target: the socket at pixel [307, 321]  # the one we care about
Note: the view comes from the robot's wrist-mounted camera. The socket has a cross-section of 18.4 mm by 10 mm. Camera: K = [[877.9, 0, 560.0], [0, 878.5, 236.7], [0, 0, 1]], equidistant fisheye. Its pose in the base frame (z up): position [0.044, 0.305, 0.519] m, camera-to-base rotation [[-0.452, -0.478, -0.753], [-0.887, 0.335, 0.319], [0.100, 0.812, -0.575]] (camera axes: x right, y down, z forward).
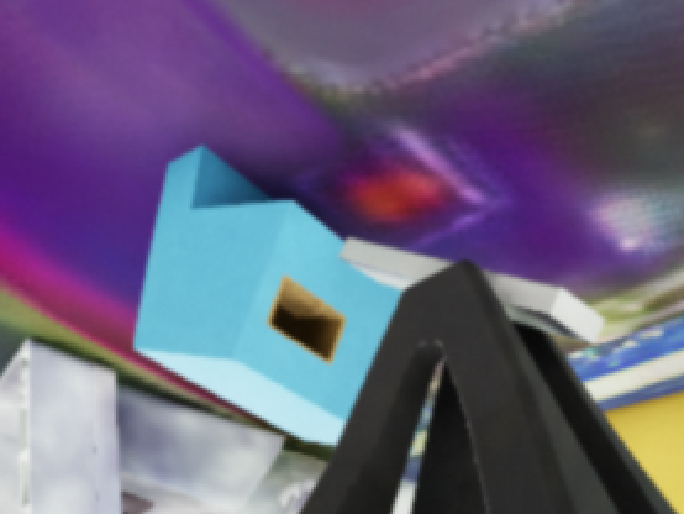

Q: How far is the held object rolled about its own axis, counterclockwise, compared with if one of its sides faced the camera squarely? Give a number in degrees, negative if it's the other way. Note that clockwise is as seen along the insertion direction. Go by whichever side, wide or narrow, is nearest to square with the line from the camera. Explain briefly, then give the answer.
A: Across its leading end, its midline runs from [361, 271] to [371, 250]
Square to the camera, that would run from [363, 272] to [369, 250]
So it's rolled about 13° clockwise
Answer: -13

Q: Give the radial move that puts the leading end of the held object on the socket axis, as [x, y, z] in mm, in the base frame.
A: [-2.4, 4.3, 11.5]

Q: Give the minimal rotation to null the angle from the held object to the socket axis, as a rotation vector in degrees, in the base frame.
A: [14, -2, -4]

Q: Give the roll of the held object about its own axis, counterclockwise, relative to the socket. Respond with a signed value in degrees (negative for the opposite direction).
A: 4

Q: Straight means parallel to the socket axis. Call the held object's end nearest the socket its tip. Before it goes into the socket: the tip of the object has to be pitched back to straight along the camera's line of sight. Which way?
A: Toward the lens

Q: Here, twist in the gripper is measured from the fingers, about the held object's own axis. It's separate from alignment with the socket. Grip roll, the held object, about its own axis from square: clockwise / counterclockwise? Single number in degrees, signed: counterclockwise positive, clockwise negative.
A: 2

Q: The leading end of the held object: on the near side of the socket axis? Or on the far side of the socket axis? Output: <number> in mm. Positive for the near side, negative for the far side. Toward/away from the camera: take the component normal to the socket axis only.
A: -3.1

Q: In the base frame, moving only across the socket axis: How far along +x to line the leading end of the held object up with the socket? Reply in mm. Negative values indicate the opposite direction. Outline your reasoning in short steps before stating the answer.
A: Move toward the bottom of the picture ≈ 12.2 mm, along [-0.43, 0.32, 0.85]
Move to the far side ≈ -3.1 mm, along [-0.90, -0.15, -0.40]
x: 12.2 × -0.43 + -3.1 × -0.9 = -2.5 mm
Answer: -2.5

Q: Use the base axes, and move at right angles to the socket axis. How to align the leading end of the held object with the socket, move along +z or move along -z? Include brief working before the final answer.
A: Move toward the bottom of the picture ≈ 12.2 mm, along [-0.43, 0.32, 0.85]
Move to the far side ≈ -3.1 mm, along [-0.90, -0.15, -0.40]
z: 12.2 × 0.85 + -3.1 × -0.4 = 11.6 mm
Answer: +z

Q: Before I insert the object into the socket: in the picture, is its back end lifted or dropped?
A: Dropped

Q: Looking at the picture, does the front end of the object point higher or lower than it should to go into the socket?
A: higher

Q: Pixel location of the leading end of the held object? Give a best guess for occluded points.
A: [366, 261]

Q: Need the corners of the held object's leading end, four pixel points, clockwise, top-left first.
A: [348, 236], [393, 264], [383, 284], [338, 257]

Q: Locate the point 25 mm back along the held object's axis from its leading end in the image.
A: [449, 283]

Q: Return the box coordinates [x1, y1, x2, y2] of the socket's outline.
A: [269, 278, 343, 361]

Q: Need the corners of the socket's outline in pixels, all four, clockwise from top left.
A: [286, 278], [343, 318], [328, 361], [269, 323]

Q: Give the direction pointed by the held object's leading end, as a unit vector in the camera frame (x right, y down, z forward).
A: [-0.75, -0.14, 0.65]

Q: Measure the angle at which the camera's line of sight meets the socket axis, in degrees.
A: 44

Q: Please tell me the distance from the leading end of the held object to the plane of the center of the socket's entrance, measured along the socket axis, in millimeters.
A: 13.5

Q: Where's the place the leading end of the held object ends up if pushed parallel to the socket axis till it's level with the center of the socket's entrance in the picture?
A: [319, 262]

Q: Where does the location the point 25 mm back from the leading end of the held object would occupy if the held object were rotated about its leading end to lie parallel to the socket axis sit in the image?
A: [468, 259]
